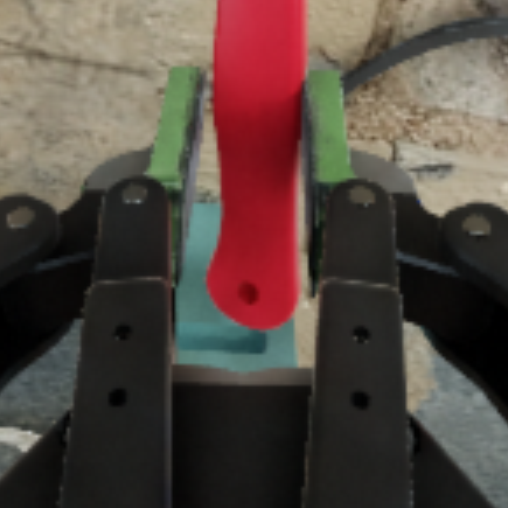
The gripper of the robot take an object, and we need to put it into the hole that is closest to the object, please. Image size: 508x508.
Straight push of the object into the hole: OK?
Not yet. Swing the object's back end 4° to the right, pivoting on its leading end. Twist it 20° anticlockwise, as seen from its back end. Shift the object 8.4 mm to the left and 0.6 mm toward the viewer. Then guide it straight in.

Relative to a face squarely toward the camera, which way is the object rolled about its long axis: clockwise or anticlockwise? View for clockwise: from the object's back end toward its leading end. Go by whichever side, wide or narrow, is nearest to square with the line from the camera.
clockwise

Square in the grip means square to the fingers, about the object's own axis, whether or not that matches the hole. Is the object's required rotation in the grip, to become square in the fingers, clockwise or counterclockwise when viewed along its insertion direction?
Counterclockwise

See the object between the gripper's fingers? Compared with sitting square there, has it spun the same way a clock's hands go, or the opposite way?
It has spun the same way as a clock's hands, by 18°.

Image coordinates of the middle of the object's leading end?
(251, 320)

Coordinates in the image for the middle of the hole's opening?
(220, 337)

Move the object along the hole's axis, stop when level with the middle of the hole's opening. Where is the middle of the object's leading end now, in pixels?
(249, 339)
